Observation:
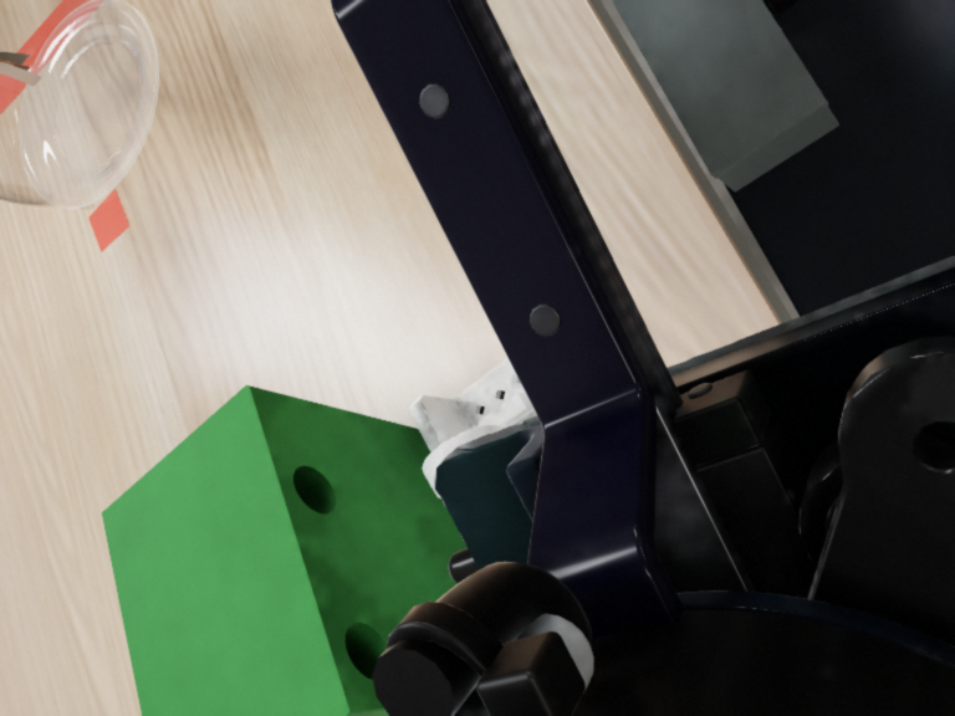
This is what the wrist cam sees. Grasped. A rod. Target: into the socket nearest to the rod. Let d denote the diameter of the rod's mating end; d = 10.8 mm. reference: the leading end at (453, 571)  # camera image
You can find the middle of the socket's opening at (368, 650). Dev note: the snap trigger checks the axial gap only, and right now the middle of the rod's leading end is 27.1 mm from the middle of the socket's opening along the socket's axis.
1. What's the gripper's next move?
Tilt the rod's back end 13 degrees toward the top of the picture, pivoting on its leading end. Shift the rod 4 mm toward the bottom of the picture and 3 mm nearer to the camera. Then slide it straight in.
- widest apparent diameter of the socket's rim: 62 px
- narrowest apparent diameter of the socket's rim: 38 px
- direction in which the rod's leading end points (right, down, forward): [-0.83, 0.37, 0.43]
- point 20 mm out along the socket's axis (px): (433, 607)
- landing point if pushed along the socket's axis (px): (365, 631)
